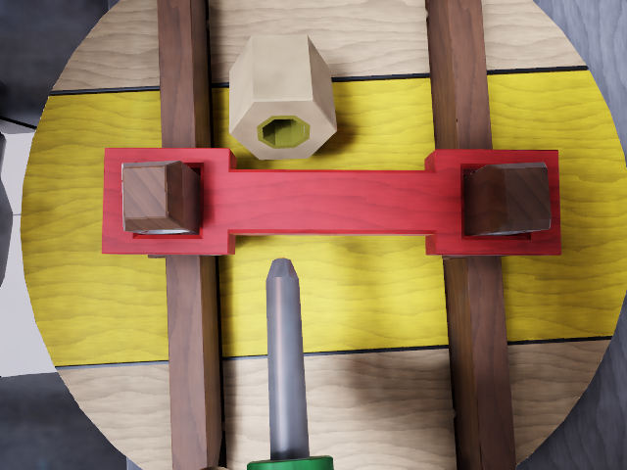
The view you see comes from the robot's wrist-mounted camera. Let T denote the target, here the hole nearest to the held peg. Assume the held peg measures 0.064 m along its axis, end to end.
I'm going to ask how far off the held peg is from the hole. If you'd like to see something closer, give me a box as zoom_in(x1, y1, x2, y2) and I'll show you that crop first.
zoom_in(90, 40, 460, 410)
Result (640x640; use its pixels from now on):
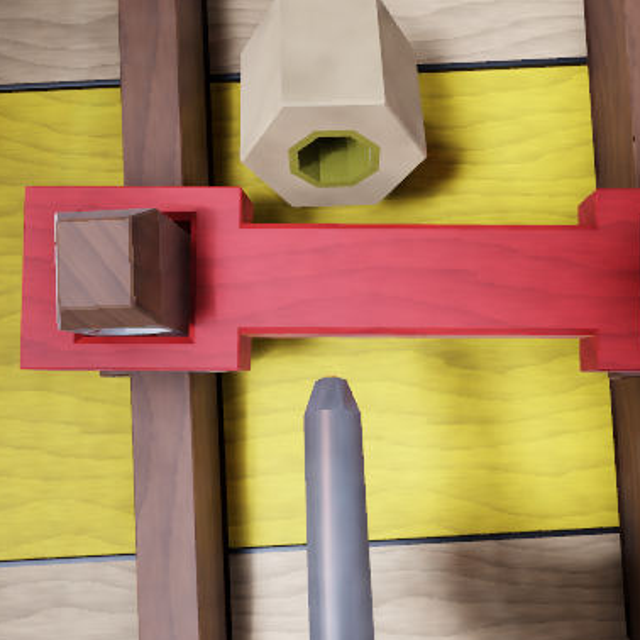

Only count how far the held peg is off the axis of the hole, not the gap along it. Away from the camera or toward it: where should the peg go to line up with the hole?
Away from it

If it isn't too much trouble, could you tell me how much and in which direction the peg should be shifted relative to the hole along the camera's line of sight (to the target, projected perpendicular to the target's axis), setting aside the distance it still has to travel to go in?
3 mm away from the camera

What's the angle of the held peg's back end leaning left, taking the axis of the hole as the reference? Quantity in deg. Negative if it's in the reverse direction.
0

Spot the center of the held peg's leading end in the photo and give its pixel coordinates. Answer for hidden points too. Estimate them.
[330, 381]

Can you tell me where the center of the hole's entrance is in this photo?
[334, 160]

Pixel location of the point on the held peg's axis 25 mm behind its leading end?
[339, 589]

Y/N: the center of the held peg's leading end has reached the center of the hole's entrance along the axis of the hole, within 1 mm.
No

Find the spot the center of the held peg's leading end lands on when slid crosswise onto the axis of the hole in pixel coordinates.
[347, 389]

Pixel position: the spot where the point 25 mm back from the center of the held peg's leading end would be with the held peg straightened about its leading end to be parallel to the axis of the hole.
[340, 589]
